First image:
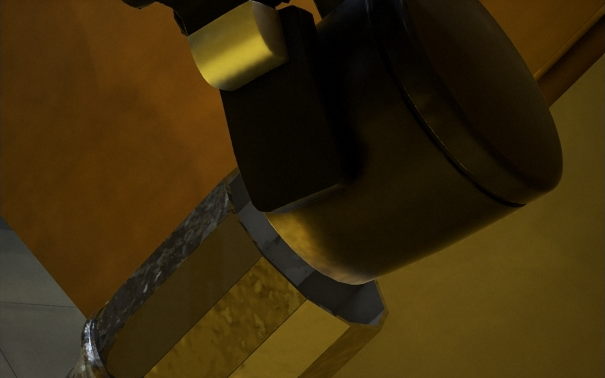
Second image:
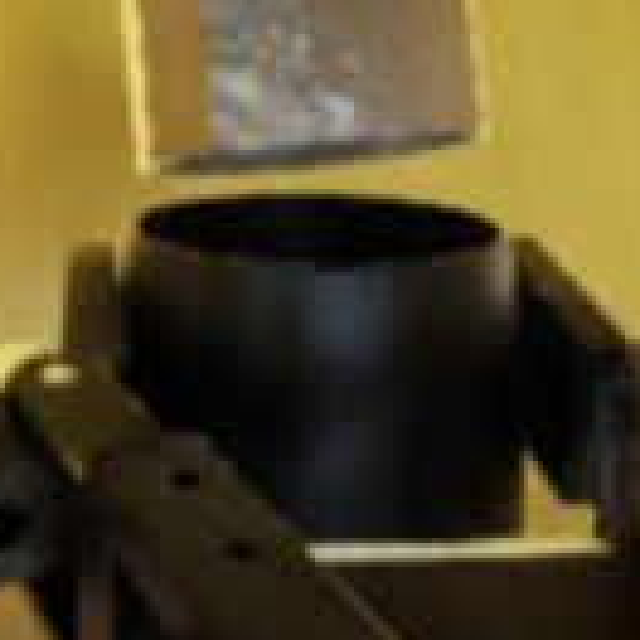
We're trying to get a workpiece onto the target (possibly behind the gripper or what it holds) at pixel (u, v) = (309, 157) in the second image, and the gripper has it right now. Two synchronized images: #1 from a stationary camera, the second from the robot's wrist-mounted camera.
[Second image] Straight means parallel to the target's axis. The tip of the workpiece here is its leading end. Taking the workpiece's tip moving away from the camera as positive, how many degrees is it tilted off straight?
-13°
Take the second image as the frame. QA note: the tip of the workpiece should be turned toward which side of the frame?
Left
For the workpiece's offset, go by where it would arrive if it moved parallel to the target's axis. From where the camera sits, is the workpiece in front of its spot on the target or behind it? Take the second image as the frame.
in front
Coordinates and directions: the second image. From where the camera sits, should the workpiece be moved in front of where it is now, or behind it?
behind
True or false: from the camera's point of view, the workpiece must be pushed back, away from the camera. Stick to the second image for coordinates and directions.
True
